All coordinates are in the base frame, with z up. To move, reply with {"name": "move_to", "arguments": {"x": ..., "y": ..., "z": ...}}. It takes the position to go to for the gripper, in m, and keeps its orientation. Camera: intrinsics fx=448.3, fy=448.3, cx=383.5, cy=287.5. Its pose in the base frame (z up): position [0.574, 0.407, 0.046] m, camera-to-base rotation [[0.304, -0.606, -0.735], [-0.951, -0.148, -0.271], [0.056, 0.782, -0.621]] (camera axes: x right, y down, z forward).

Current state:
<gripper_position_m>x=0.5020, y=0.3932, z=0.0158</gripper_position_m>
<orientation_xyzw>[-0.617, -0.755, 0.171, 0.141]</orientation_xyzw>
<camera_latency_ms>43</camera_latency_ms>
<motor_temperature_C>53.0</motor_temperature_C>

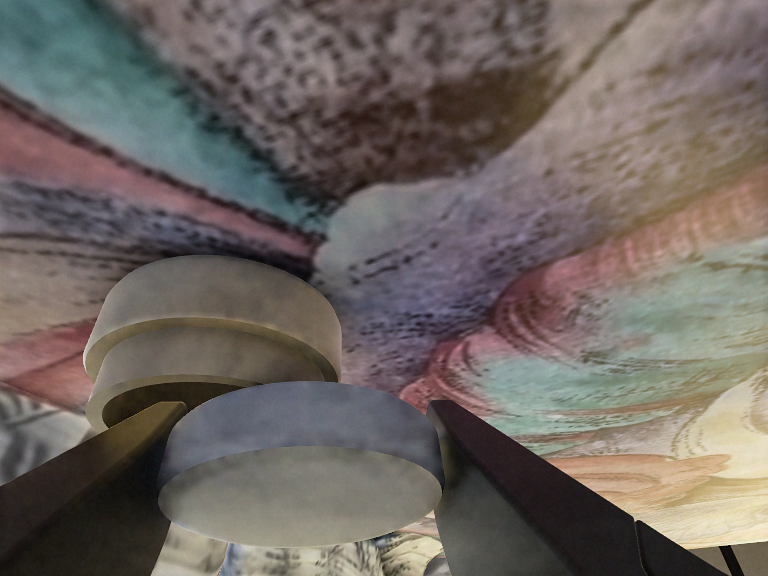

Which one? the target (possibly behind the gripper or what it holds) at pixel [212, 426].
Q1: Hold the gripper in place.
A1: {"name": "move_to", "arguments": {"x": 0.5020, "y": 0.3932, "z": 0.0158}}
